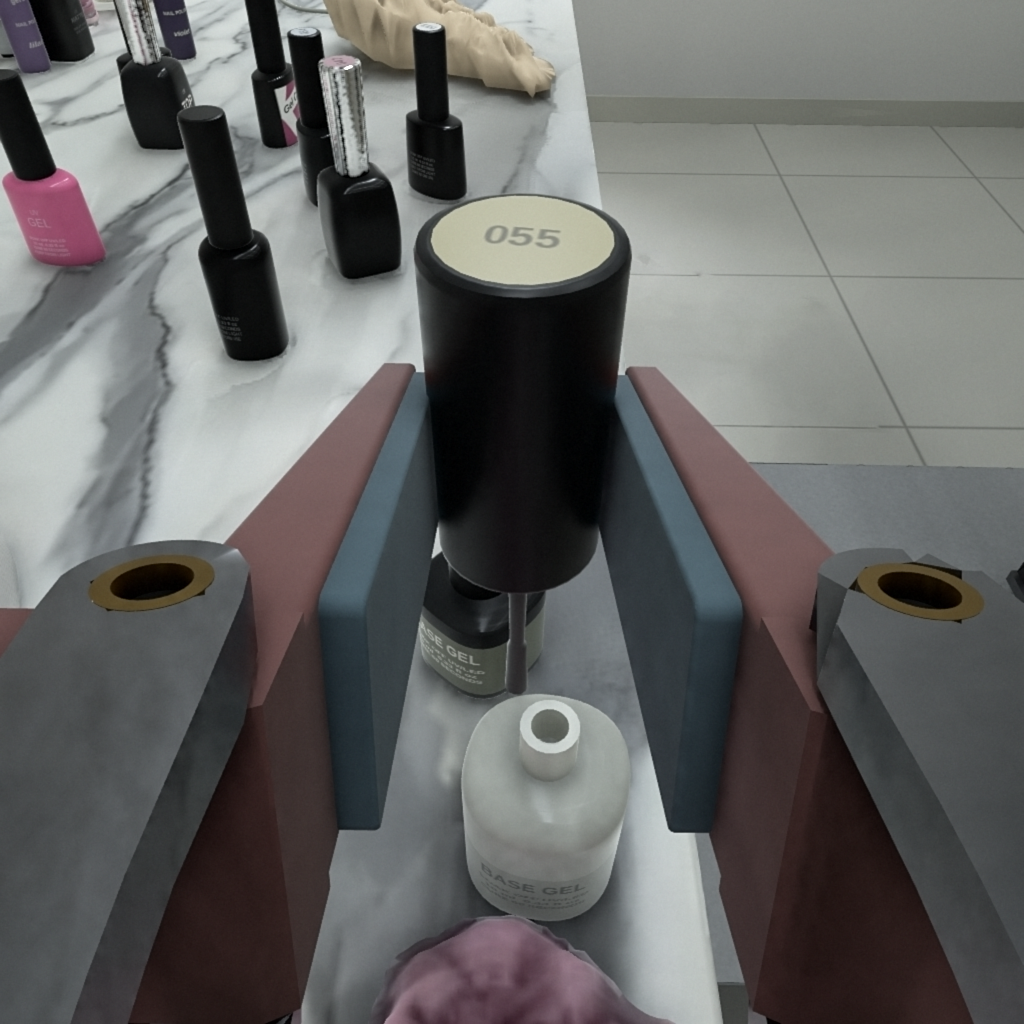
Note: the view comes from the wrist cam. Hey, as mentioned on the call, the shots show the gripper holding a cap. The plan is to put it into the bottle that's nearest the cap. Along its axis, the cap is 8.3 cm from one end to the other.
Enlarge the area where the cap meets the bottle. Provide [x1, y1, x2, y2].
[440, 590, 650, 800]
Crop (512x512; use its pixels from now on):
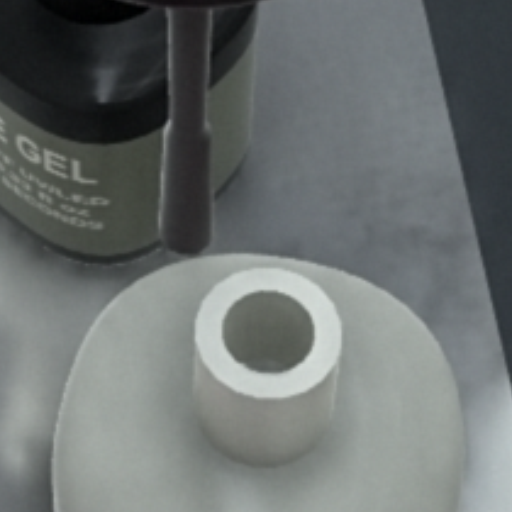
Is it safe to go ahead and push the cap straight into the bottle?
No. Shift the cap 6.4 mm to the right. Then slide it straight in.
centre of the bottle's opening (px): (268, 331)
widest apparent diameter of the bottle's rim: 94 px
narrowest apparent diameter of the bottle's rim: 83 px
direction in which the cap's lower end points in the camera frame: [0.00, 0.70, 0.71]
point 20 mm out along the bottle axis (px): (280, 181)
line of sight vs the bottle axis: 30°
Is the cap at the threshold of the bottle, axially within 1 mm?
no
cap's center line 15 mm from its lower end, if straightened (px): (189, 104)
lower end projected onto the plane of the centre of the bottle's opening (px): (184, 335)
